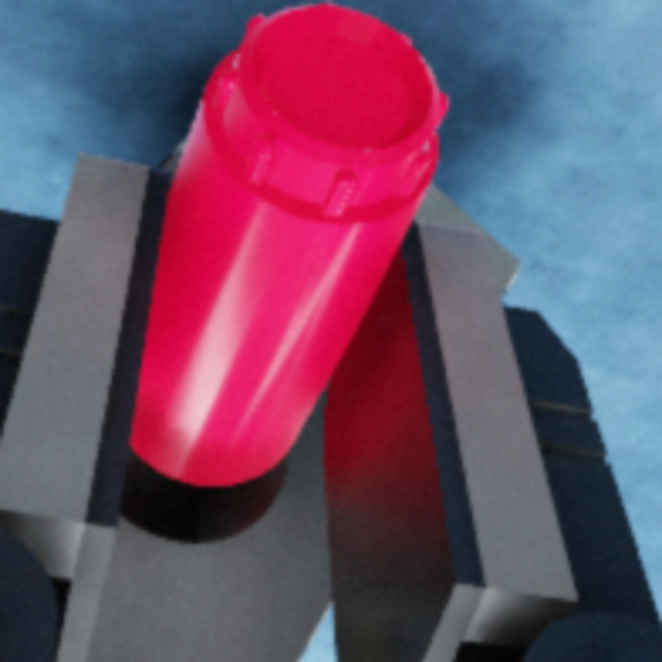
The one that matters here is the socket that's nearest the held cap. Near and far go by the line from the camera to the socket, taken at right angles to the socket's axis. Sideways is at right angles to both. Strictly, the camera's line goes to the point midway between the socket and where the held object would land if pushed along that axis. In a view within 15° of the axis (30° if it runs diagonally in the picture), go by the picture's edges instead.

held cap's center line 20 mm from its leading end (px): (258, 276)
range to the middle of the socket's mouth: 12.2 cm
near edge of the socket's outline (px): (100, 496)
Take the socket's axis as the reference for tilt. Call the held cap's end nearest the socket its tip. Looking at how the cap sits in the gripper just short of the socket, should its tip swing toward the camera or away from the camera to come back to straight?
Its tip should swing 7.8° toward the camera.
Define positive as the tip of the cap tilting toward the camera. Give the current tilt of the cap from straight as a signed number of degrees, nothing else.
-7.8
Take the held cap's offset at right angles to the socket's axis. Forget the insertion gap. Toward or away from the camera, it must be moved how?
Toward the camera
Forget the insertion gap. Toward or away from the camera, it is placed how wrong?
Too far away from the camera
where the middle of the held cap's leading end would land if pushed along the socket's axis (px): (193, 409)
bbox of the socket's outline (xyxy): [67, 312, 289, 543]
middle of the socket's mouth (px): (182, 422)
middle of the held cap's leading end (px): (206, 398)
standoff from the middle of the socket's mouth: 2.5 mm
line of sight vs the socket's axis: 33.7°
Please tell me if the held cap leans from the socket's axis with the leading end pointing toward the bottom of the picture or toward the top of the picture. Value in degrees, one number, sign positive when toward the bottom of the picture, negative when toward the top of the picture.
12.3
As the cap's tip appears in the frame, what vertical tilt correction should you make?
Tip tilted up
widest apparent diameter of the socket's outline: 245 px
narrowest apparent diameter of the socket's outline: 207 px
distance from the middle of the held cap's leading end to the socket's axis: 1.8 mm
